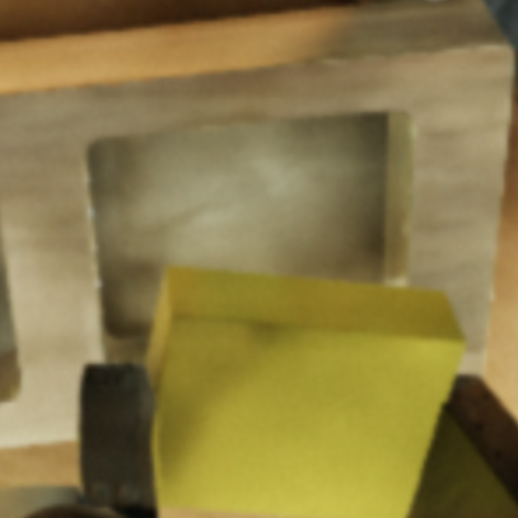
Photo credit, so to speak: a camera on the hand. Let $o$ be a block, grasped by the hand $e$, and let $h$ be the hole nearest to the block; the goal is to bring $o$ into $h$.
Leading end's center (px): (281, 371)
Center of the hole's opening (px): (251, 257)
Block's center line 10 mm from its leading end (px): (294, 424)
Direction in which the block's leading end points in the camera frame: [-0.02, -0.53, 0.85]
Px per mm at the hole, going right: 8.0
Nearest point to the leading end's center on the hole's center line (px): (277, 355)
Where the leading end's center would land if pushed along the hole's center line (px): (255, 272)

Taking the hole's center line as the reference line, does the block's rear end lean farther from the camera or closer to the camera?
Closer

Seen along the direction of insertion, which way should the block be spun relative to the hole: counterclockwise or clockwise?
It should be spun counterclockwise.

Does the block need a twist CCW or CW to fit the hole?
It needs a 12° twist CCW.

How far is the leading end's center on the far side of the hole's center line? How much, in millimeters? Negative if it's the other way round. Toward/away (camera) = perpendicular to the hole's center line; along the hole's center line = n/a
2.4

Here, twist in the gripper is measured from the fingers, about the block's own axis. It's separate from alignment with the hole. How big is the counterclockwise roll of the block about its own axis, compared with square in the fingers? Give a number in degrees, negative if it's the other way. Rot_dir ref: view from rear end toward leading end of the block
-4

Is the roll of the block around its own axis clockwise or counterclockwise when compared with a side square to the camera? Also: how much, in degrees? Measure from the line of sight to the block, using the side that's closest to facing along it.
Clockwise, 21°
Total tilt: 3°
